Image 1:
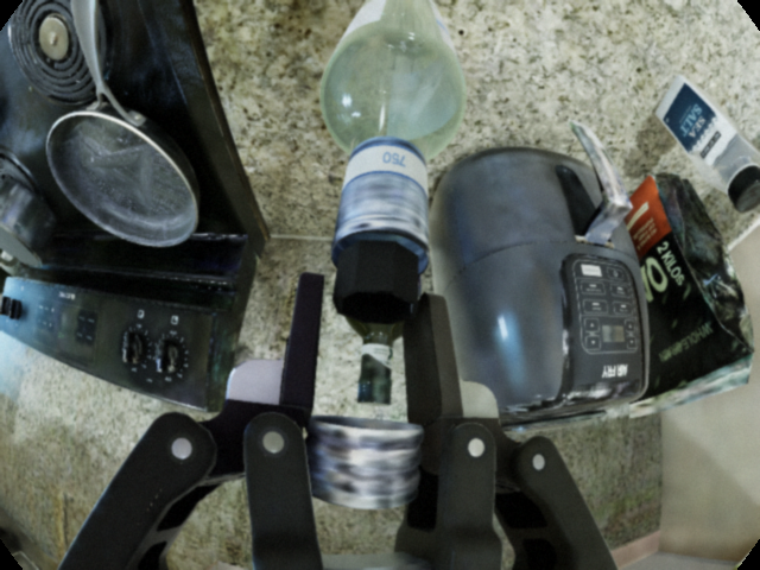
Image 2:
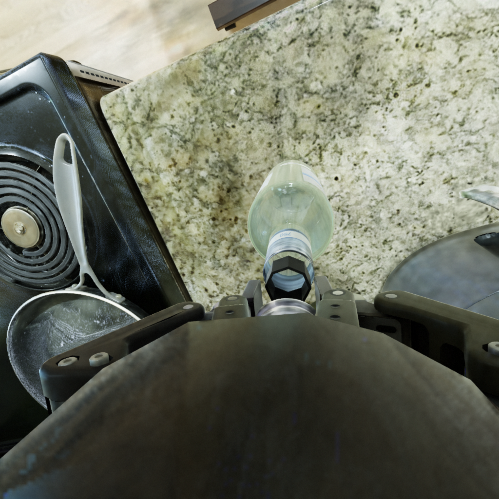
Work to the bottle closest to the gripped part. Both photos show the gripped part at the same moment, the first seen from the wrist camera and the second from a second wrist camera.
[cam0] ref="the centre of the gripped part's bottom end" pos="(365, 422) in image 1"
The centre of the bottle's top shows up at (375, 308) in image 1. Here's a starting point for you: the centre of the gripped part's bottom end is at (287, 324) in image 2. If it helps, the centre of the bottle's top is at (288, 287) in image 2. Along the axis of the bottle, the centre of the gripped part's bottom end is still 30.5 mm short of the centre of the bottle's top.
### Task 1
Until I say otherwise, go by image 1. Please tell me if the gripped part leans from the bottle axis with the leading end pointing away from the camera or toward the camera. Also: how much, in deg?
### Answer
Toward, 8°
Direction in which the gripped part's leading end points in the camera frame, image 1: [0.09, -0.94, 0.34]
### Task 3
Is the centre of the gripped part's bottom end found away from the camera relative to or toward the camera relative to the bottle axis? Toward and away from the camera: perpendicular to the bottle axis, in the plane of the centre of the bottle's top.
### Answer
Away
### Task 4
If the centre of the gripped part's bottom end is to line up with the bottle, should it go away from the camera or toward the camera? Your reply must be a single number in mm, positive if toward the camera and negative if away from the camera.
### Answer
1.9
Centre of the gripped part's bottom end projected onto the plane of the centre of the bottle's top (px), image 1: (374, 311)
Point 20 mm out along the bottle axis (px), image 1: (369, 381)
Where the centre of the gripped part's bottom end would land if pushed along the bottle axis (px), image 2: (288, 290)
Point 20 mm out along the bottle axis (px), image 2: (287, 307)
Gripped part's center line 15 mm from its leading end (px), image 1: (359, 478)
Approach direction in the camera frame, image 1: [0.07, -0.88, 0.47]
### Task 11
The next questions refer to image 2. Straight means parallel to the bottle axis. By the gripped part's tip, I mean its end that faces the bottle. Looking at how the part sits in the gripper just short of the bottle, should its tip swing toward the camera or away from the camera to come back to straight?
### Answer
Its tip should swing 8° away from the camera.
